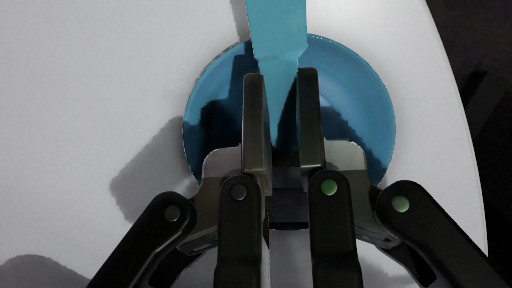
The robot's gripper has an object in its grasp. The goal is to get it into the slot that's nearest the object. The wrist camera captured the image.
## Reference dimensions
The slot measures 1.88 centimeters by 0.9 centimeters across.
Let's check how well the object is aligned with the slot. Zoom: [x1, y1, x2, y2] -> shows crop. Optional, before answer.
[240, 60, 380, 200]
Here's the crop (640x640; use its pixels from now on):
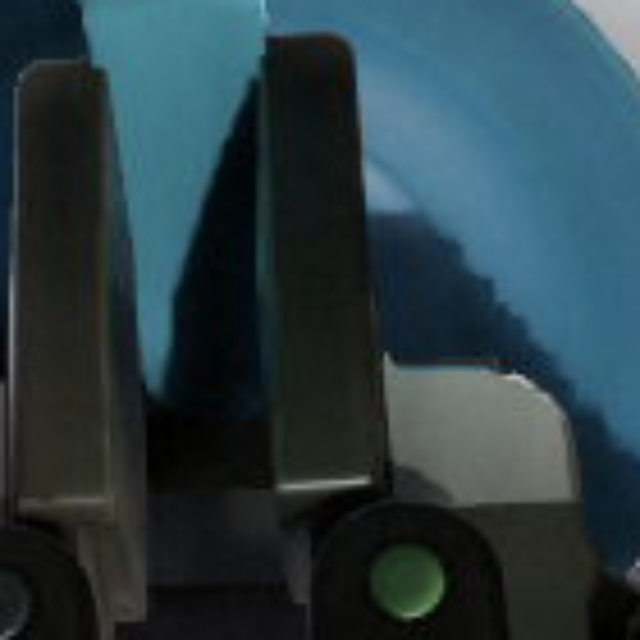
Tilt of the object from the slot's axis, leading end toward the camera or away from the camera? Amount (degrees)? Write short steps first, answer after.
If it were straight, the object would be seen about 37° from end-on
It's seen about 33° from end-on
Its back end leans 37 - 33 = 4° toward the camera, so its leading end points away from the camera
Answer: Away, 4 degrees
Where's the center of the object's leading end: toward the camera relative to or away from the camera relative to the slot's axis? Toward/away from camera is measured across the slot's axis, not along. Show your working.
Leading end at (221,410), slot at (222,450)
Gap along the axis ≈ 1.9 mm
Pushed straight in, it lands at (223,422)
Its miss has a component of 27.4 px away from the camera
Scale that way ≈ 8.71 px/mm
Offset = 27.4 / 8.71 = 3.1 mm
Answer: Away
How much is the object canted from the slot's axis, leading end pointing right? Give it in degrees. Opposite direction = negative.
0
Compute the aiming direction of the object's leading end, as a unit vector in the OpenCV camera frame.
[0.13, 0.55, 0.82]
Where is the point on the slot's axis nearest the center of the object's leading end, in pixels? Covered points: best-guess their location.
(220,438)
